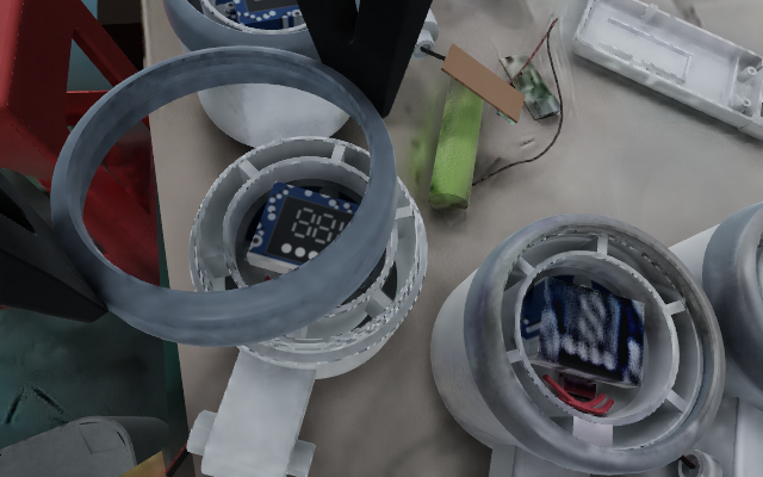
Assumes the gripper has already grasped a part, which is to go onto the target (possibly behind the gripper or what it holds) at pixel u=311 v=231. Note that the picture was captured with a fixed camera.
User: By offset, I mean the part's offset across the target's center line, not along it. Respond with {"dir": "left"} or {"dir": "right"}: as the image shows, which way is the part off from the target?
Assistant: {"dir": "left"}
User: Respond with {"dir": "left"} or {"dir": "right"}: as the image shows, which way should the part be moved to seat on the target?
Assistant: {"dir": "right"}
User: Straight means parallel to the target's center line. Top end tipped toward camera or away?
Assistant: away
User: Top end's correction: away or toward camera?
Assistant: toward
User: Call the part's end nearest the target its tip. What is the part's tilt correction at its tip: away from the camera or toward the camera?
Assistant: The tip needs 8° away from the camera.
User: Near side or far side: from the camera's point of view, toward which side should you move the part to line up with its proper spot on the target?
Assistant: Near side
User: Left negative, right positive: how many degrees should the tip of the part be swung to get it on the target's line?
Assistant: -3°
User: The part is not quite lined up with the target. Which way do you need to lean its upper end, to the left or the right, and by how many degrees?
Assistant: To the right, 3°
